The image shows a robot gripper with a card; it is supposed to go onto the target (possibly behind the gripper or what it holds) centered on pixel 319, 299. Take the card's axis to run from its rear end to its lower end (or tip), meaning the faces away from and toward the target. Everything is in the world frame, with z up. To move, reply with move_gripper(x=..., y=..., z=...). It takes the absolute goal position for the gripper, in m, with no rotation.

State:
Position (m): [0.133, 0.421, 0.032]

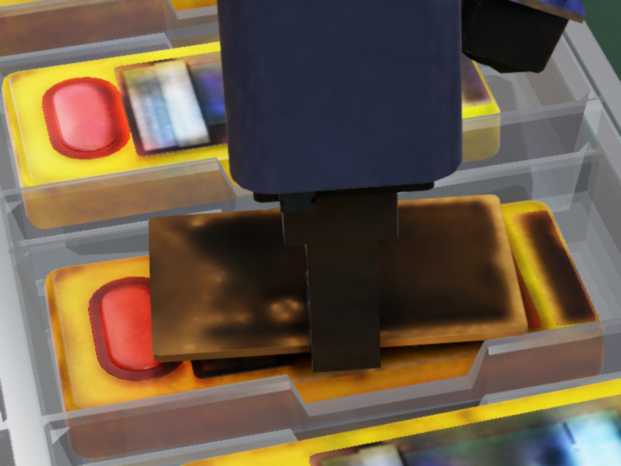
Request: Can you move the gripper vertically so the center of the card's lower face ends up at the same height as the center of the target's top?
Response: move_gripper(x=0.133, y=0.421, z=0.023)
